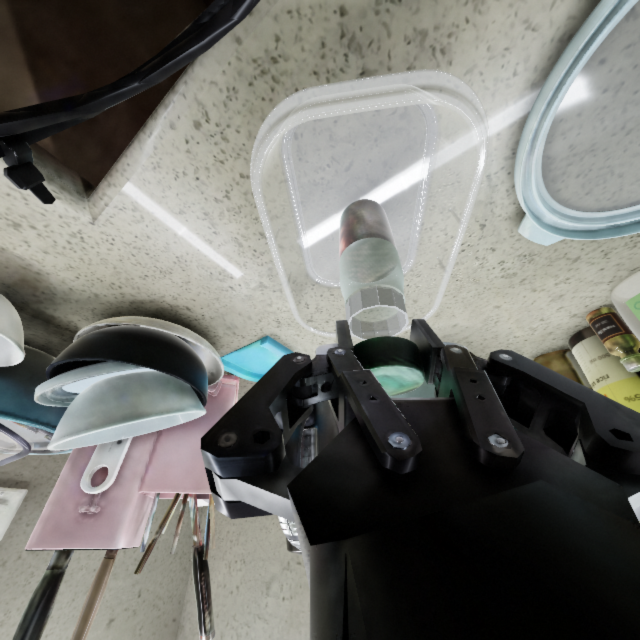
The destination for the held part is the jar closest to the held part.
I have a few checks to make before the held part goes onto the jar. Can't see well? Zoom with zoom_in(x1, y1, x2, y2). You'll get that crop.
zoom_in(310, 300, 430, 420)
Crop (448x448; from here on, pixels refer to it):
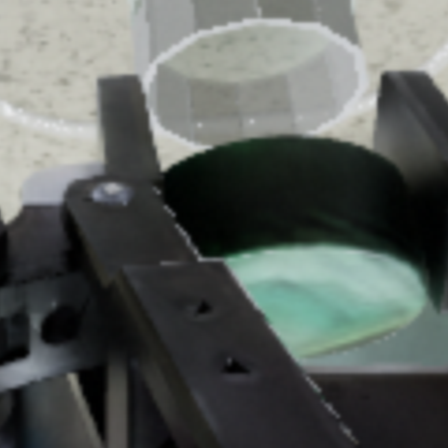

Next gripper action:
Shift the held part 8 mm nearer to the camera. Then push it straight on.

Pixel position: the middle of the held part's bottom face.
(269, 206)

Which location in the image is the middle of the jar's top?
(251, 91)

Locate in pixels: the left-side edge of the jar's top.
(139, 107)

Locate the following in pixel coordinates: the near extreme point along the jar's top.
(241, 20)

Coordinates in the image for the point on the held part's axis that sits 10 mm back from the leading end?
(278, 265)

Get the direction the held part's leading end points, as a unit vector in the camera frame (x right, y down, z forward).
[0.01, -0.80, 0.60]

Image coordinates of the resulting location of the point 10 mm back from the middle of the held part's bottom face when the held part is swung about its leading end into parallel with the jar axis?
(278, 265)

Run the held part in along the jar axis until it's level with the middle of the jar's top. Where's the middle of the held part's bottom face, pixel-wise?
(256, 120)
